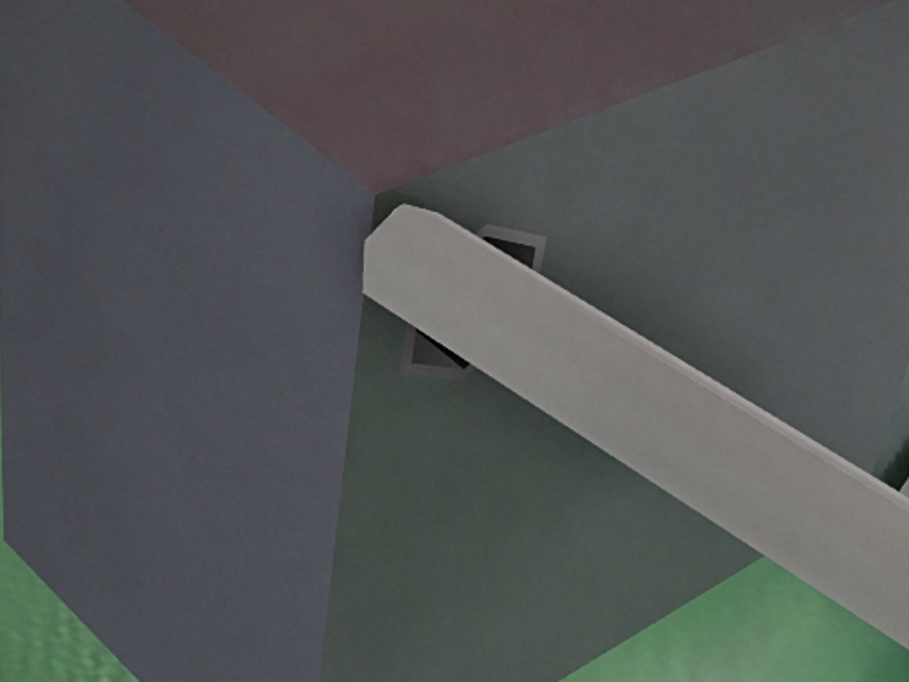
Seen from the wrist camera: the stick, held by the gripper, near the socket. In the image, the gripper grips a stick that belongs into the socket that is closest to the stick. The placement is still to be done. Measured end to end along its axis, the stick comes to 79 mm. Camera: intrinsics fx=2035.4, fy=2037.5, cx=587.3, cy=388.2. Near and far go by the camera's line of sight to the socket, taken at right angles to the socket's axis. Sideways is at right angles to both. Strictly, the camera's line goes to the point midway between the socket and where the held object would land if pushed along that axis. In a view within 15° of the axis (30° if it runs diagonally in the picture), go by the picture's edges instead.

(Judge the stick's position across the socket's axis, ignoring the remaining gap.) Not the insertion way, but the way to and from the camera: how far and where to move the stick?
9.0 mm farther from the camera

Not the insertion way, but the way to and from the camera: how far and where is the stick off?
9.0 mm too close to the camera

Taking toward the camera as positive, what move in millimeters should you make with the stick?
-9.0 mm

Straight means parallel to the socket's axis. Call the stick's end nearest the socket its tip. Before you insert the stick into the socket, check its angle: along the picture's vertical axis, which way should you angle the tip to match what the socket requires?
Up
